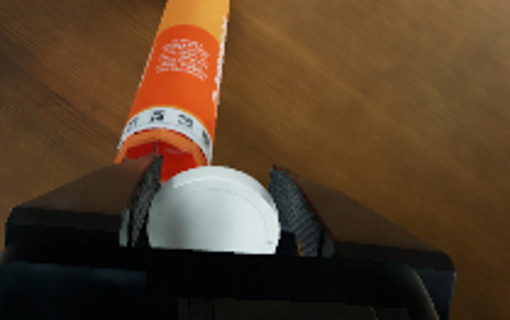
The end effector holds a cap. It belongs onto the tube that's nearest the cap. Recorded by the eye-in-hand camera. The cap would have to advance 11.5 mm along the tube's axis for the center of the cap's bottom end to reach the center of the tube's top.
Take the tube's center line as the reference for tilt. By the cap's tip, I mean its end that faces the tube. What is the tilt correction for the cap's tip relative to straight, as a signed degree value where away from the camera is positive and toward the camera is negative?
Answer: -2.9°

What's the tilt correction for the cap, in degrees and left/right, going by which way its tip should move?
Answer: 4.3° right

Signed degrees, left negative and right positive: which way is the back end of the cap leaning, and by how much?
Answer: +4.3°
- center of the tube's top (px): [159, 176]
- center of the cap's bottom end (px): [213, 218]
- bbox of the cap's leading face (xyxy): [149, 165, 277, 269]
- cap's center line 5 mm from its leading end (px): [213, 233]
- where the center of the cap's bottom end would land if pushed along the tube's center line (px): [216, 186]
